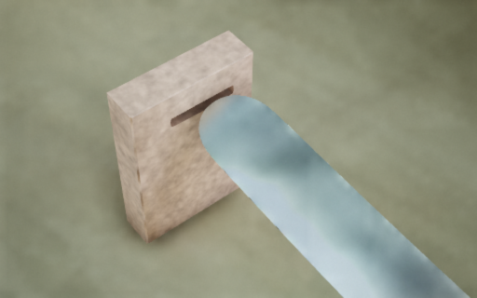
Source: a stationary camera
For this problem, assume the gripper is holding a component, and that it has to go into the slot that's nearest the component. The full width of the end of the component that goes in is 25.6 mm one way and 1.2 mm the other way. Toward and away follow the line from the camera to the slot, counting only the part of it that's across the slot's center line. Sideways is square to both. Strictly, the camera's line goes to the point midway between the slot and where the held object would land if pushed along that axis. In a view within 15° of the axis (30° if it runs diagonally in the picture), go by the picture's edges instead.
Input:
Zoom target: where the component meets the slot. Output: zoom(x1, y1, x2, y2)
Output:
zoom(130, 0, 380, 250)
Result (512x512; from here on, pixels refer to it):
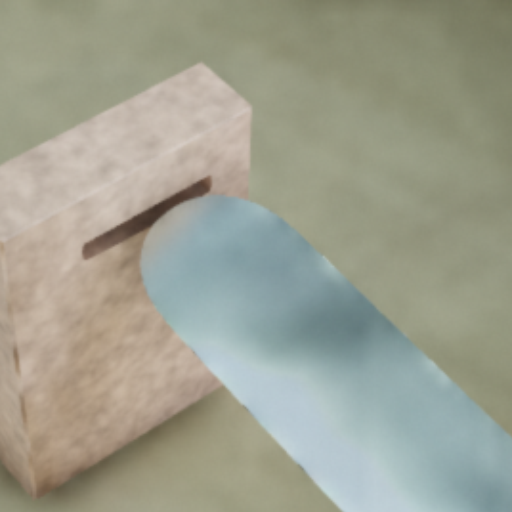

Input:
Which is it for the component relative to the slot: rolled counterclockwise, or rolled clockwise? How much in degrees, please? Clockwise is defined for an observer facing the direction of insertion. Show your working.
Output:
Across its leading end, its midline runs from [141, 231] to [193, 193]
Matched to the slot, that would run from [140, 226] to [194, 198]
So it's rolled about 14° counterclockwise
So: 14 degrees counterclockwise

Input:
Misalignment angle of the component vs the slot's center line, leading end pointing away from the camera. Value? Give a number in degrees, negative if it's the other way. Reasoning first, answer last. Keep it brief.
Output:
If it were straight, the component would be seen about 56° from end-on
It's seen about 56° from end-on
Its rear end leans 56 - 56 = 0°
So: 0

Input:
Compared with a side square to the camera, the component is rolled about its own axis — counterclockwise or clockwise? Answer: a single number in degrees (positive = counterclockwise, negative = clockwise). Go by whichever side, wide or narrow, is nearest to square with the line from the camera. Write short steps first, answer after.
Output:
Across its leading end, its midline runs from [141, 231] to [193, 193]
Square to the camera, that would run from [144, 235] to [190, 188]
So it's rolled about 15° clockwise
So: -15

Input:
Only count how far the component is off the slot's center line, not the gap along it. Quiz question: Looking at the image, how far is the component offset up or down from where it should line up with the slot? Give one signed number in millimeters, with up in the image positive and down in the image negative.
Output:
+3.2 mm

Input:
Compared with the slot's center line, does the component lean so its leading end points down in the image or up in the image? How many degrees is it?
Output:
1 degree up

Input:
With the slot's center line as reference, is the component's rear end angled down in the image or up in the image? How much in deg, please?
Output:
1 degree down
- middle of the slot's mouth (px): [148, 218]
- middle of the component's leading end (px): [167, 212]
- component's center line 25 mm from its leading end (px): [251, 296]
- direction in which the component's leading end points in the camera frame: [-0.60, -0.61, 0.51]
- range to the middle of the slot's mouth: 30.5 cm
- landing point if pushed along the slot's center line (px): [157, 202]
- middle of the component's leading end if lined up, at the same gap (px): [158, 227]
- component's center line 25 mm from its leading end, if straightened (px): [254, 295]
